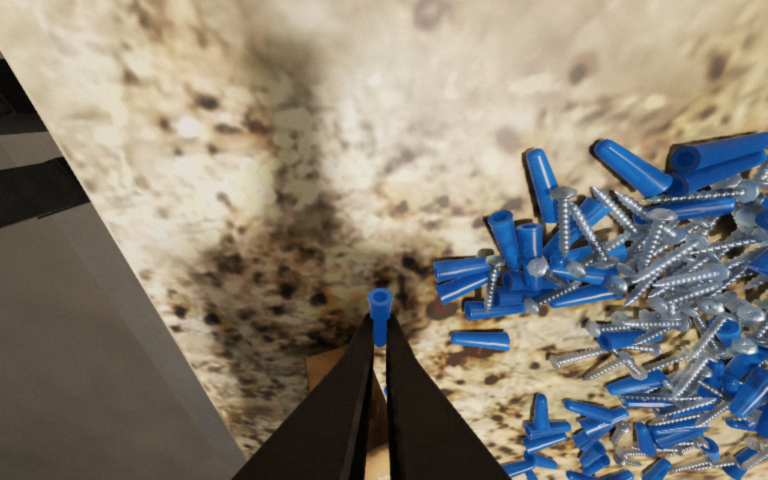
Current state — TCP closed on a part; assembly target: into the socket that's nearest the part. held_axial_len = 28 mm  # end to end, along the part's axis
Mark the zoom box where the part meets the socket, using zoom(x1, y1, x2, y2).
zoom(280, 260, 460, 440)
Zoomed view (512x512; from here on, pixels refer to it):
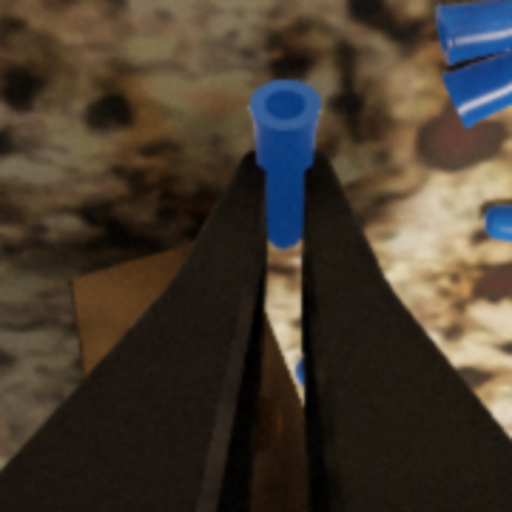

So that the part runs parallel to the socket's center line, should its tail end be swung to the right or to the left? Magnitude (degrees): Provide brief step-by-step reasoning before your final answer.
Leading end at [284, 237]
20 mm back along its center line: [285, 146]
If it were straight, that would be at [287, 136]
The difference has a component of 2.7 px to the left
At about 7.24 px/mm, that's 2.7 / 7.24 = 0.4 mm
Its tail end leans asin(0.4 / 20) = 1° that way, so its leading end points to the right
=> right, 1 degree

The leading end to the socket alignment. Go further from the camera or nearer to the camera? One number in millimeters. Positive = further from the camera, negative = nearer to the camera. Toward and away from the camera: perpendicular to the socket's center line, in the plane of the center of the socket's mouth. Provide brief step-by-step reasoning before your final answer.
Leading end at [284, 237], socket at [252, 423]
Gap along the axis ≈ 22.3 mm
Pushed straight in, it lands at [281, 332]
Its miss has a component of 91.0 px further from the camera
Scale that way ≈ 6.27 px/mm
Offset = 91.0 / 6.27 = 14.5 mm
=> -14.5

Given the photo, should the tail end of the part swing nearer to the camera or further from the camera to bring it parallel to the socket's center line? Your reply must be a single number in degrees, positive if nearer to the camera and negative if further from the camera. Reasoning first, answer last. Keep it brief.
If it were straight, the part would be seen about 41° from end-on
It's seen about 36° from end-on
Its tail end leans 41 - 36 = 5° nearer to the camera, so its leading end points further from the camera
=> -5

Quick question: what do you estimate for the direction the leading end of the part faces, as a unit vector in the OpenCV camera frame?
[-0.01, 0.84, 0.54]
